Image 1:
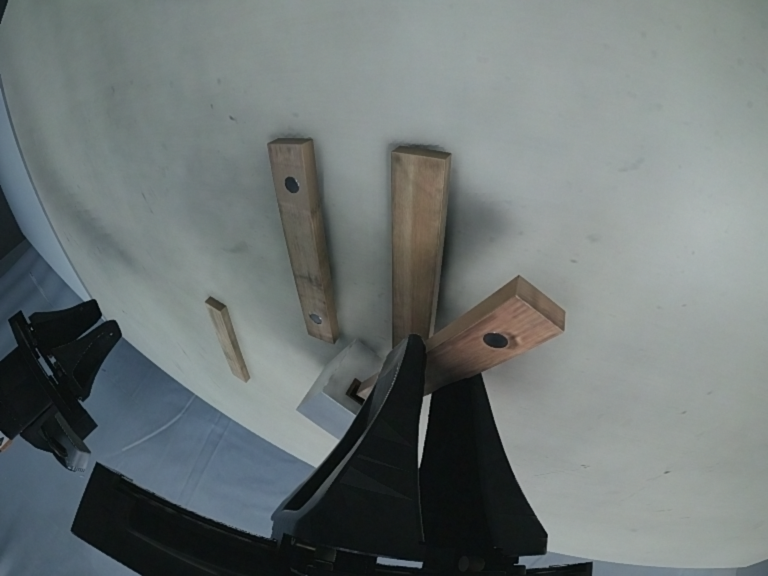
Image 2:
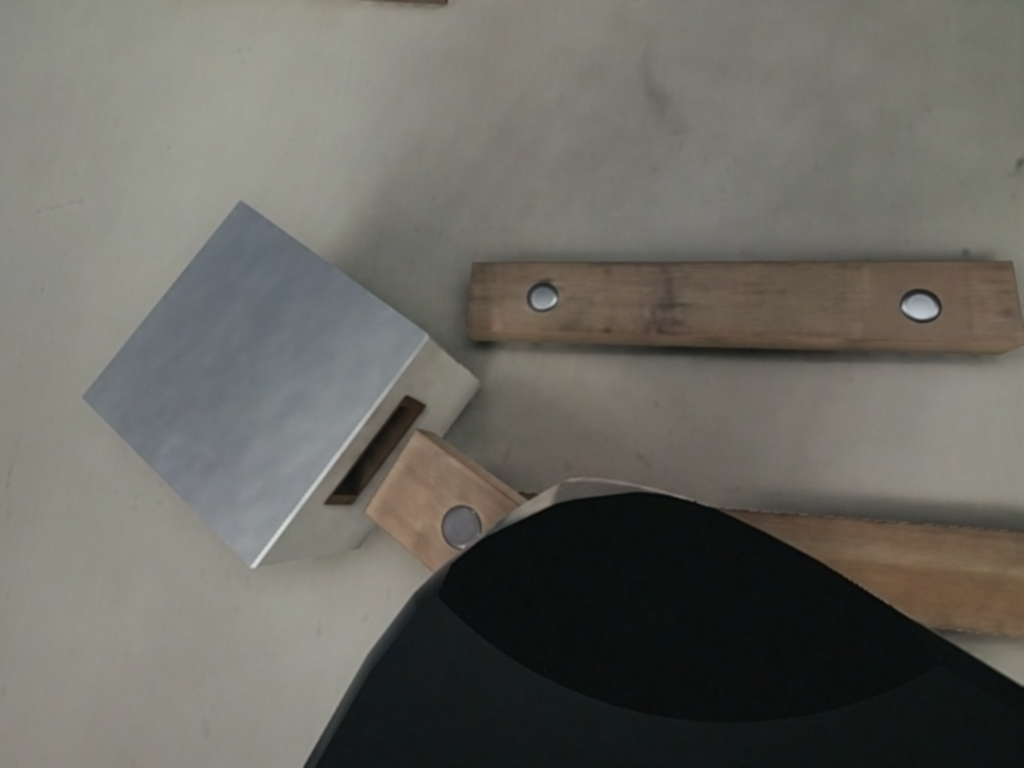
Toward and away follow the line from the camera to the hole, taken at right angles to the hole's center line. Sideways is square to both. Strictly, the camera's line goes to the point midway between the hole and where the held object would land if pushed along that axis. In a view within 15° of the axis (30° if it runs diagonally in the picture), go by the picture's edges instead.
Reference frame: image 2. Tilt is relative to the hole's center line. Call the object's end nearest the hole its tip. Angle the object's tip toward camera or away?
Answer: toward
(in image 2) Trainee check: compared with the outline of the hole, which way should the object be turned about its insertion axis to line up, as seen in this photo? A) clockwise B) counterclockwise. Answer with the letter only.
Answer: A
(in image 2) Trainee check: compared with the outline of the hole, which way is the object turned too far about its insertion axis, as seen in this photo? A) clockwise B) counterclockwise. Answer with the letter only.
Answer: B
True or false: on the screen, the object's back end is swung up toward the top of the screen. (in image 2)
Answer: True
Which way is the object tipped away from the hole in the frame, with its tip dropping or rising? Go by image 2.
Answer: dropping
